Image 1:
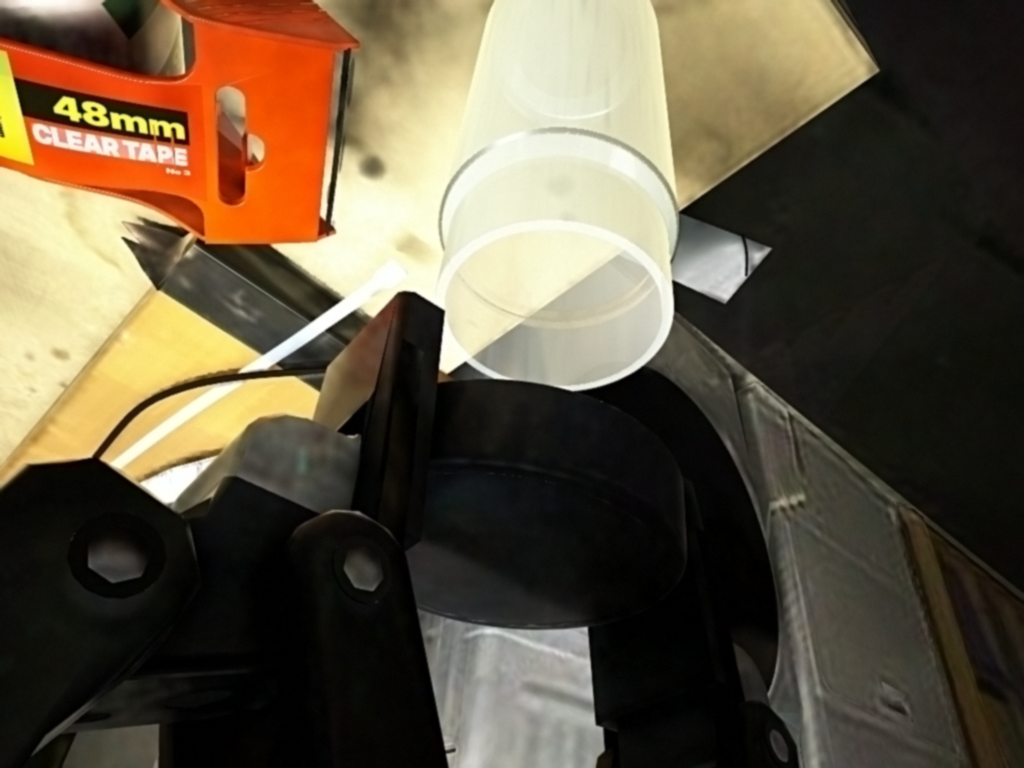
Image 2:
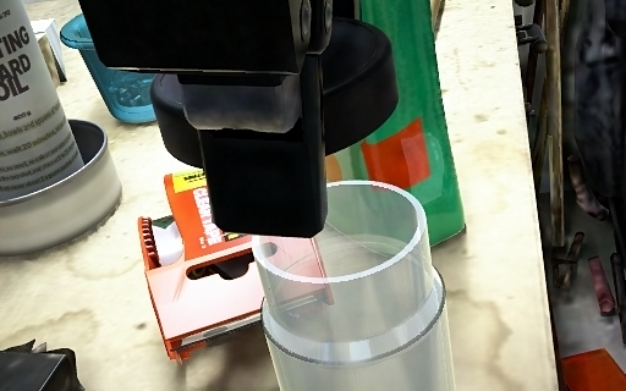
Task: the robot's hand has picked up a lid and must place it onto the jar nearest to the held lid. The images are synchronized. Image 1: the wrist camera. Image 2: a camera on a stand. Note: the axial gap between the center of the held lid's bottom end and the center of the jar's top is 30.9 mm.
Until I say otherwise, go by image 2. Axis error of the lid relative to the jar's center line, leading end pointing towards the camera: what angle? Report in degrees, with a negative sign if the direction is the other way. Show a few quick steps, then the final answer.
Leading end at [280, 112]
10 mm back along its center line: [270, 69]
If it were straight, that would be at [270, 69]
The difference has a component of 0.4 px farther from the camera
At about 1.84 px/mm, that's 0.4 / 1.84 = 0.2 mm
Its back end leans asin(0.2 / 10) = 1° that way, so its leading end points closer to the camera
=> 1
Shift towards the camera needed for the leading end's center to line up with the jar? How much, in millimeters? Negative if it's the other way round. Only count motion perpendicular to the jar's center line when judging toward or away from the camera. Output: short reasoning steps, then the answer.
Image 2: leading end at [280, 112], jar at [337, 227]
Image 1: leading end at [509, 487], jar at [552, 316]
Let g be the gap along the axis, d the offset away from image 2's camera, and s the offset to the right in image 2
s ≈ -7.4 mm
In image 2 it looks 26.4 mm out along the axis: 0.83 g + 0.56 d + 0.01 s = 26.4
In image 1 it looks -4.7 mm across the axis (right is positive): -0.89 d + 0.45 s = -4.7
Solving: g = 30.9 mm, d = 1.5 mm
=> 1.5
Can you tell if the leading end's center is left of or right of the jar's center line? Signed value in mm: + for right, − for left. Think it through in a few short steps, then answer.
Leading end at [280, 112], jar at [337, 227]
Gap along the axis ≈ 30.9 mm
Pushed straight on, it lands at [306, 229]
Its miss has a component of 31.6 px left
Scale that way ≈ 4.29 px/mm
Offset = 31.6 / 4.29 = 7.4 mm
=> -7.4
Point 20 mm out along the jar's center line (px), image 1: [546, 408]
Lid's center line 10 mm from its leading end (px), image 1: [502, 548]
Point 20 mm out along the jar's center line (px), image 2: [323, 152]
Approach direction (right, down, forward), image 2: [0.17, 0.84, 0.52]
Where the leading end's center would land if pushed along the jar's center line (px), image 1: [524, 338]
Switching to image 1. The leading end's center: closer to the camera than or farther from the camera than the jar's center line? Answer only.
Farther
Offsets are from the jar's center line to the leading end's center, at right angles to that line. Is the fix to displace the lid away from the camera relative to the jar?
No
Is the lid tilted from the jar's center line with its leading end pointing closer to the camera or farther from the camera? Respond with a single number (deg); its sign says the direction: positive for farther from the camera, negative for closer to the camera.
0
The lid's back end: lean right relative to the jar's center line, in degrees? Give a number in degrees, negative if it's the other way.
-1
